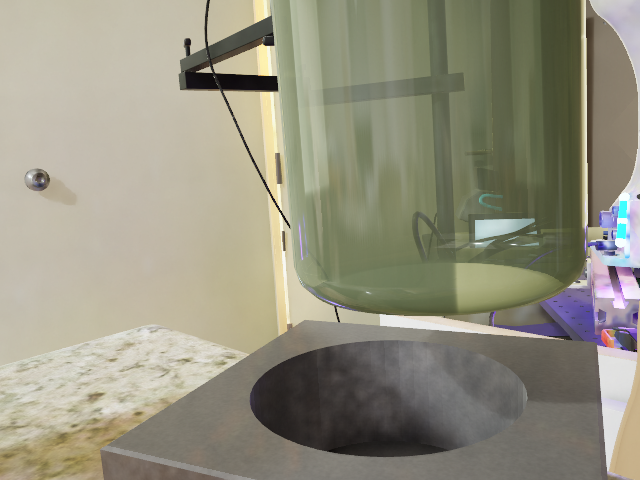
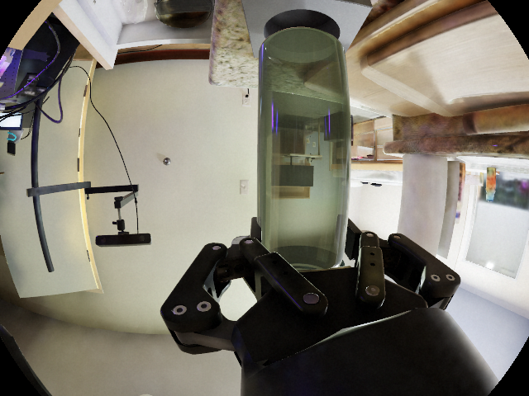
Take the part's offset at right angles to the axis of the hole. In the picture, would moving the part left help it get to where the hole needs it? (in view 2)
No
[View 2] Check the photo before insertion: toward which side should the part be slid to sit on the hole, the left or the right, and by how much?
The right, 1 mm
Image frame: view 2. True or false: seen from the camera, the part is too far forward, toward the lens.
True
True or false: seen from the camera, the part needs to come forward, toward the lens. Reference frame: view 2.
False
